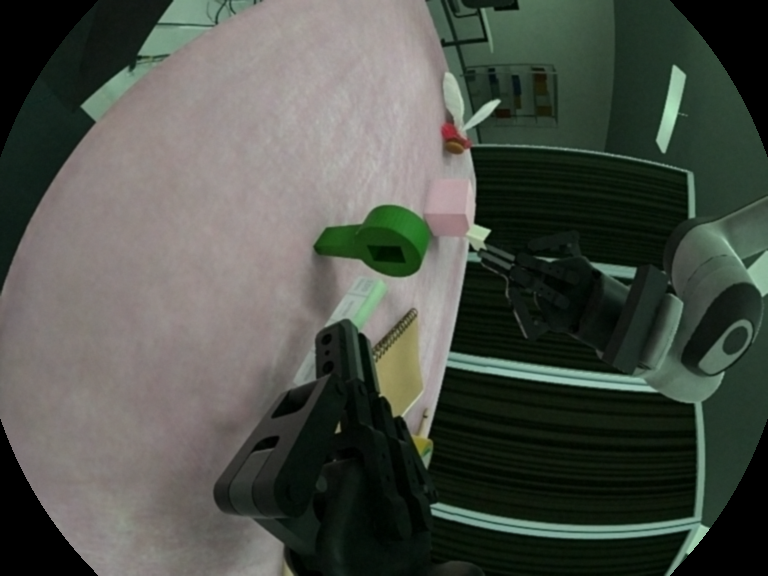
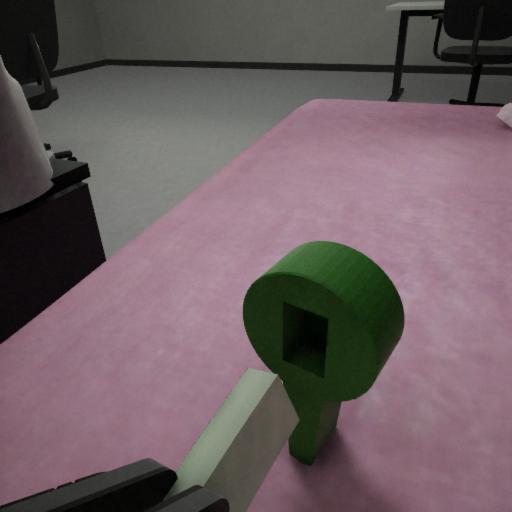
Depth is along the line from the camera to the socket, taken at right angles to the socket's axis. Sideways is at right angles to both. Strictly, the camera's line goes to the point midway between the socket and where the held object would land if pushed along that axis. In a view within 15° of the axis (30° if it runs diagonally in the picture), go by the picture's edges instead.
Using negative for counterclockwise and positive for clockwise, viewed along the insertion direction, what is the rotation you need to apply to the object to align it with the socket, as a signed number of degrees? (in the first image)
+15°

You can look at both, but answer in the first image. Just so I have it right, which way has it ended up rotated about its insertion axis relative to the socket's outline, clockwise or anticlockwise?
Anticlockwise

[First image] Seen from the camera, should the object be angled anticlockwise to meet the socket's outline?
No

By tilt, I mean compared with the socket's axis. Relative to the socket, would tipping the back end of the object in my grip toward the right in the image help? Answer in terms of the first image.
Yes

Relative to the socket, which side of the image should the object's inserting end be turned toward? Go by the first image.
Left

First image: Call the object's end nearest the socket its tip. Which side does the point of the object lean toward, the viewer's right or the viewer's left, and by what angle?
The viewer's right, 7°

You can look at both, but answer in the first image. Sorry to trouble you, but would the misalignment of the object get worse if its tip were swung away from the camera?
No

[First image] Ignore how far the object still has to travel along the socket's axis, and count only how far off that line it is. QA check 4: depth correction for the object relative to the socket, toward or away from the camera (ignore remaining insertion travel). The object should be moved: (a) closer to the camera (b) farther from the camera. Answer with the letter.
a

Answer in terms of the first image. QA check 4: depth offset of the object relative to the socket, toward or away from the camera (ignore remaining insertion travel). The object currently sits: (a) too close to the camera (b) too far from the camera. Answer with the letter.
b

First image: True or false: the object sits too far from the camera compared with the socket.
True

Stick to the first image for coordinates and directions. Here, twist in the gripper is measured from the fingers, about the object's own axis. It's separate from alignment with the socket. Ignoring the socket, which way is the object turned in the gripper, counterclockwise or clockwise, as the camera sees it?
It's turned counterclockwise in the gripper.

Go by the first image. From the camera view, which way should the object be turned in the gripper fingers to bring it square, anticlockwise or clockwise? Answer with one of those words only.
clockwise

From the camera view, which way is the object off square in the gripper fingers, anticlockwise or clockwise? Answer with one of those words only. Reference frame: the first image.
anticlockwise
